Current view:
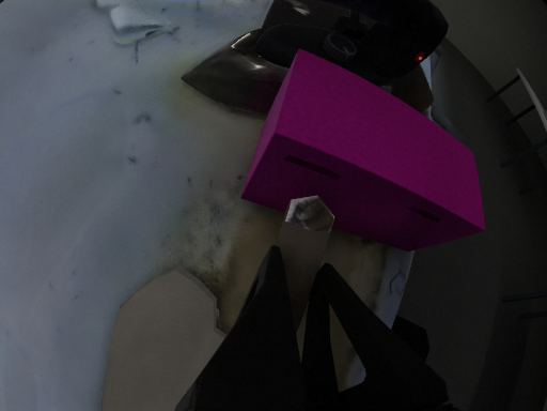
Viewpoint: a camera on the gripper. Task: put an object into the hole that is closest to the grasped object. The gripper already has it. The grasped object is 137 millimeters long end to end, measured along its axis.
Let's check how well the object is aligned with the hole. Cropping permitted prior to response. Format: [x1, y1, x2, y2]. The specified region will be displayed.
[210, 120, 400, 310]
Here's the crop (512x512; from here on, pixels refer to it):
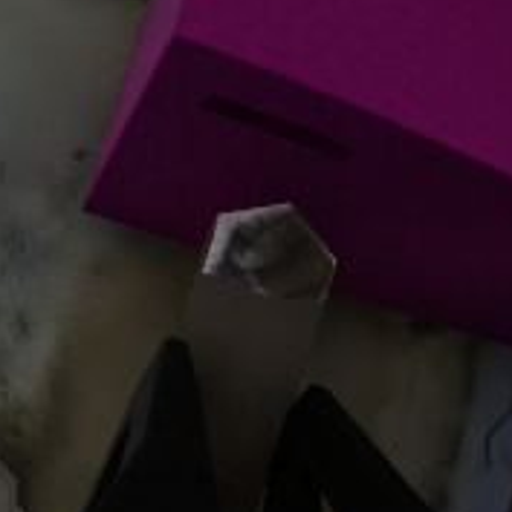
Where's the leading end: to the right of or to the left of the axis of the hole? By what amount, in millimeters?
Right, 3.4 mm
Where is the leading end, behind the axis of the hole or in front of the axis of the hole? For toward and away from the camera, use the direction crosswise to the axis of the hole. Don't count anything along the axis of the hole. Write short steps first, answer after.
Leading end at (288, 203), hole at (281, 127)
Gap along the axis ≈ 5.8 mm
Pushed straight in, it lands at (292, 175)
Its miss has a component of 45.1 px away from the viewer
Scale that way ≈ 2.86 px/mm
Offset = 45.1 / 2.86 = 15.8 mm
Final answer: Behind
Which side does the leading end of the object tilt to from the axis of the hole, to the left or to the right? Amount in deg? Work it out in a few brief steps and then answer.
Leading end at (288, 203)
30 mm back along its center line: (238, 361)
If it were straight, that would be at (260, 362)
The difference has a component of 21.5 px to the left
At about 5.84 px/mm, that's 21.5 / 5.84 = 3.7 mm
Its rear end leans asin(3.7 / 30) = 7° that way, so its leading end points to the right
Final answer: Right, 7 deg
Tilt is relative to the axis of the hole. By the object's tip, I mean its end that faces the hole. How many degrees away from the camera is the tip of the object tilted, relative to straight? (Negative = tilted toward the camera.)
-11°
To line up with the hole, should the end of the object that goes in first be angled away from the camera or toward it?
away
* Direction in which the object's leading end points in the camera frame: [0.31, -0.93, 0.17]
